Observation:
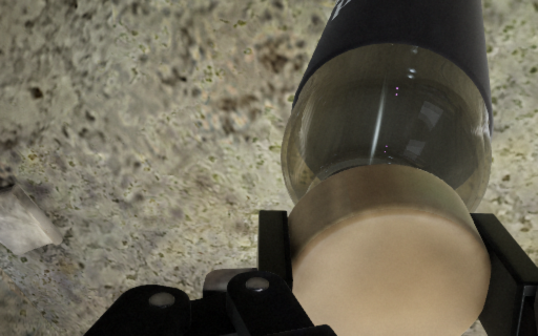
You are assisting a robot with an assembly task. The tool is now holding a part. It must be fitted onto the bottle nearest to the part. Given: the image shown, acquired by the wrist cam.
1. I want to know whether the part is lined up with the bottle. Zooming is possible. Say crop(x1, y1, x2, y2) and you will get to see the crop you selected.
crop(220, 46, 510, 336)
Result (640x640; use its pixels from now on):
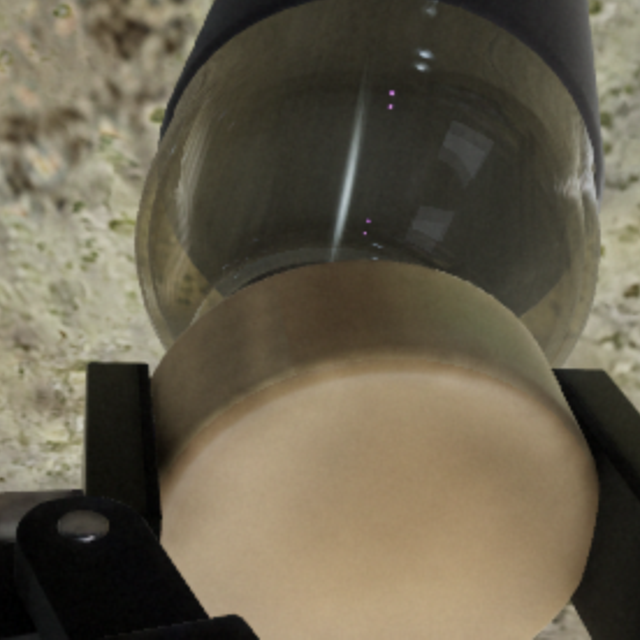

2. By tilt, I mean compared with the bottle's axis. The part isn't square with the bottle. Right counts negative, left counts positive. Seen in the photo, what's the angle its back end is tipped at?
-14°

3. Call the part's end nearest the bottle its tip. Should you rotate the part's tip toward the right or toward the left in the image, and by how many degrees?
Toward the right, 14°

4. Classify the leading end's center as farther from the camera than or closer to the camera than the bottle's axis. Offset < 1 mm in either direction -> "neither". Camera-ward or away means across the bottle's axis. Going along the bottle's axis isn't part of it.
Closer

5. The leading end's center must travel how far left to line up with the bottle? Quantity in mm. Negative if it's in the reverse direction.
+1.6

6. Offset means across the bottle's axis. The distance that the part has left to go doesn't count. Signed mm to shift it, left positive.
1.6 mm

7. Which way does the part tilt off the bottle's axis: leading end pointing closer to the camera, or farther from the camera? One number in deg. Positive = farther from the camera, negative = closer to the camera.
+4

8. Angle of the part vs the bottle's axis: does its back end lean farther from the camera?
No
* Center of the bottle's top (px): x=337, y=379
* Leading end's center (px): x=341, y=430
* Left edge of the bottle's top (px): x=181, y=352
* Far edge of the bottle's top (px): x=318, y=496
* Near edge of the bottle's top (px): x=358, y=247
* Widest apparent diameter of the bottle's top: 320 px
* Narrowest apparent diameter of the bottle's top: 246 px
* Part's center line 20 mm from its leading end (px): x=369, y=542
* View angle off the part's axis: 38°
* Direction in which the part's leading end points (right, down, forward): [-0.01, -0.51, 0.86]
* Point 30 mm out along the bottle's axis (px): x=309, y=541
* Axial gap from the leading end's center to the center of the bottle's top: 13.8 mm
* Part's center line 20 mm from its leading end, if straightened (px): x=323, y=547
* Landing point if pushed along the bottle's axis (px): x=352, y=361
